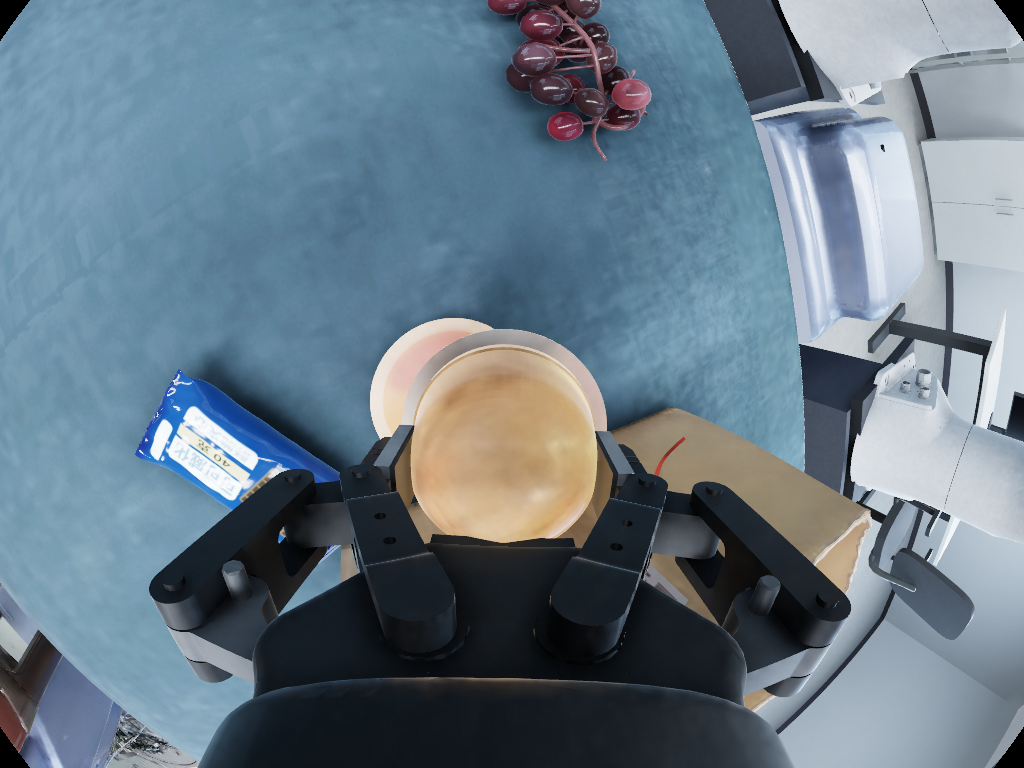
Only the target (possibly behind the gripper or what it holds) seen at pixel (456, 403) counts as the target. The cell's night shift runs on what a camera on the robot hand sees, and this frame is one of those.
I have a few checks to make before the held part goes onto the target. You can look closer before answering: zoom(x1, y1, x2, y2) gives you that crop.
zoom(270, 260, 630, 620)
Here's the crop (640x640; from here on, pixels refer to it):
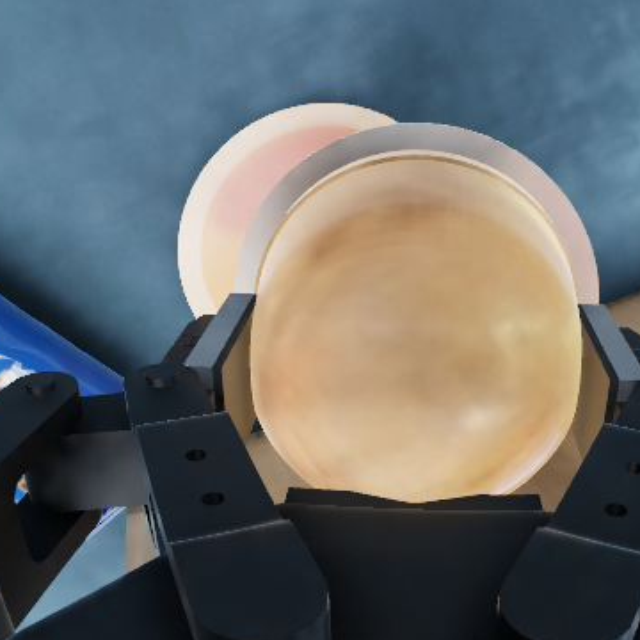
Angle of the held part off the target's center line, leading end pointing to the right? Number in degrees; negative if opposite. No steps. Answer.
19
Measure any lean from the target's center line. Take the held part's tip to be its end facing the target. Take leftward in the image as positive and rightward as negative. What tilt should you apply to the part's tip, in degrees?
19°
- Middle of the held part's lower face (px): (424, 313)
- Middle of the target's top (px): (331, 254)
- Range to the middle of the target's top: 22.7 cm
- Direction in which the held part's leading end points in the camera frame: [-0.01, -0.26, 0.96]
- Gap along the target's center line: 53.5 mm
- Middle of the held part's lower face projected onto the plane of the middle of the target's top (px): (366, 252)
